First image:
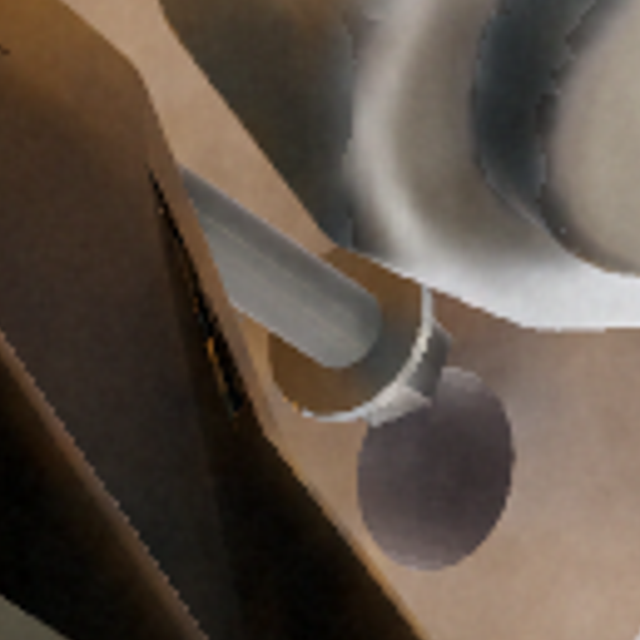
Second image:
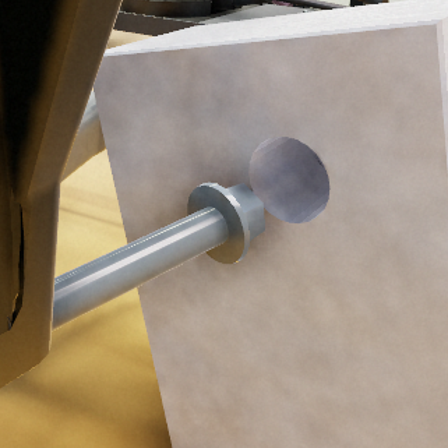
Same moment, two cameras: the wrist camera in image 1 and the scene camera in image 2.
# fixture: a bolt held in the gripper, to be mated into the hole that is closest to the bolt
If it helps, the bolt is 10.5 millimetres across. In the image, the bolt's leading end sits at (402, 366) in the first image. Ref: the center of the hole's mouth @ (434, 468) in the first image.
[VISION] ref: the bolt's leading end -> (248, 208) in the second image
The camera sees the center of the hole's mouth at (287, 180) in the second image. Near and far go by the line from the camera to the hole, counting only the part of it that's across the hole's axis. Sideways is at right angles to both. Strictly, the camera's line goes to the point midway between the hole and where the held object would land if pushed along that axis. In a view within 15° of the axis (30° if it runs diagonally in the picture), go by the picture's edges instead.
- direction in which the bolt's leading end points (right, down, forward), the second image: [0.73, -0.30, 0.62]
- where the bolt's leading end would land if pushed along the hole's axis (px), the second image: (261, 199)
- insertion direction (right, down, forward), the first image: [0.69, 0.26, 0.67]
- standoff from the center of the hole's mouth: 3 mm
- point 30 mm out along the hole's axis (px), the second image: (130, 288)
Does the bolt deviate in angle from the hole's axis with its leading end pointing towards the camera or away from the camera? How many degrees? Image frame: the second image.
towards, 11 deg
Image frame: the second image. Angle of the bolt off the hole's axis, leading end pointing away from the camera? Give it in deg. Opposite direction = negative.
-11
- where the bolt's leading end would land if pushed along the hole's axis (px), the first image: (439, 376)
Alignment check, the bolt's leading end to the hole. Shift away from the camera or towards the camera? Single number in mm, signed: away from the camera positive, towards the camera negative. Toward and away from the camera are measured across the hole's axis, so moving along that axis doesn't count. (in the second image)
-5
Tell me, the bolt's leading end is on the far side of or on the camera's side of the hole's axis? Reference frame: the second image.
far side
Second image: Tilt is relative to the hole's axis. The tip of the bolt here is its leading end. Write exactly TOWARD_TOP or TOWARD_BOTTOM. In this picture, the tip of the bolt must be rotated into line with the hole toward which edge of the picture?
TOWARD_TOP
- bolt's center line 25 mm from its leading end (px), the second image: (83, 289)
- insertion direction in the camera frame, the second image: [0.57, -0.31, 0.76]
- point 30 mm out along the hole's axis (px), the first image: (58, 374)
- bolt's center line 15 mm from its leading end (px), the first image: (253, 266)
